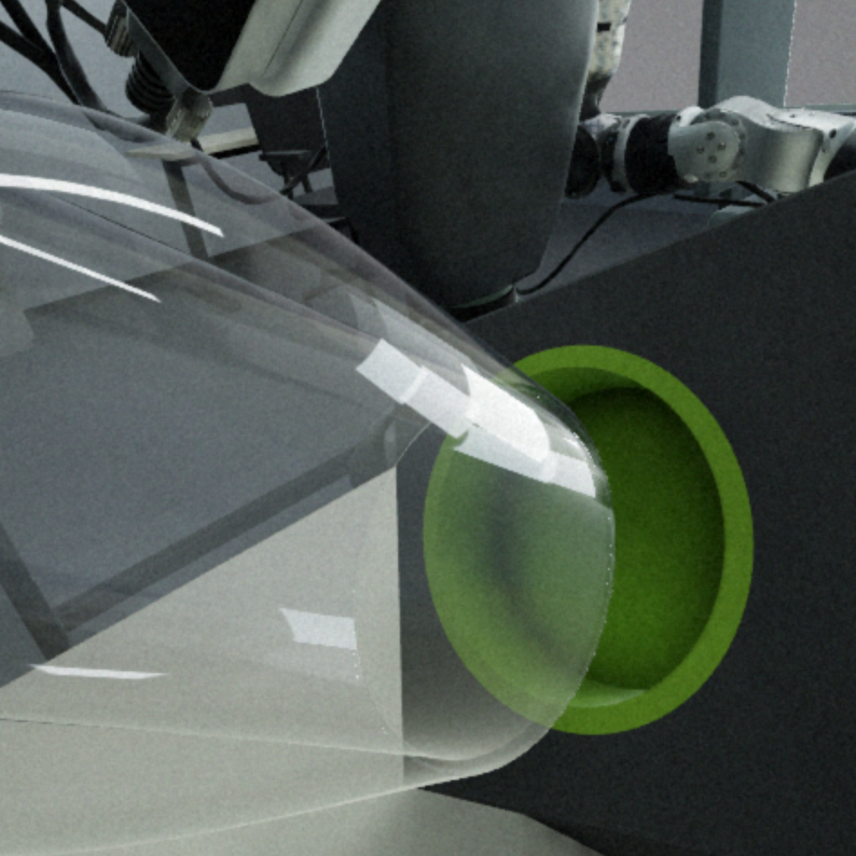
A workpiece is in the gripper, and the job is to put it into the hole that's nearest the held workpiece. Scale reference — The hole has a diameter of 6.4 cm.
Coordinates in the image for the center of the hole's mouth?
[556, 528]
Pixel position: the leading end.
[459, 559]
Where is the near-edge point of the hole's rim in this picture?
[724, 529]
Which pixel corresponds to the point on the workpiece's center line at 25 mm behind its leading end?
[318, 523]
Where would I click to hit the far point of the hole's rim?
[436, 527]
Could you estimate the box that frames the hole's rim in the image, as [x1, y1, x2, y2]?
[437, 366, 724, 707]
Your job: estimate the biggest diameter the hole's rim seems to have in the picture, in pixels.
341
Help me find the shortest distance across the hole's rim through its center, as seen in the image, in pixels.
286
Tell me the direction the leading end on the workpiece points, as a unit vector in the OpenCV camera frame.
[0.75, 0.33, 0.57]
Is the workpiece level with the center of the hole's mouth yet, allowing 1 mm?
no
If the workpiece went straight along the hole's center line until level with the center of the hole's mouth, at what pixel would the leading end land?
[574, 558]
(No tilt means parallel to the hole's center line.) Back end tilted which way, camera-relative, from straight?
Away from the camera.
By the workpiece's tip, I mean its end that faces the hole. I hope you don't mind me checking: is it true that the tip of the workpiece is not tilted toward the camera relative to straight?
No
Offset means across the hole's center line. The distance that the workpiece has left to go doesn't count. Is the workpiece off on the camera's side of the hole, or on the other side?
the camera's side
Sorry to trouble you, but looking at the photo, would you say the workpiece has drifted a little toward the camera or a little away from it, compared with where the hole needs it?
toward
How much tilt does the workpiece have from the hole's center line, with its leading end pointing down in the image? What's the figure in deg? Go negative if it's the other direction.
11
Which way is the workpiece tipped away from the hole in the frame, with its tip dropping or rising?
dropping
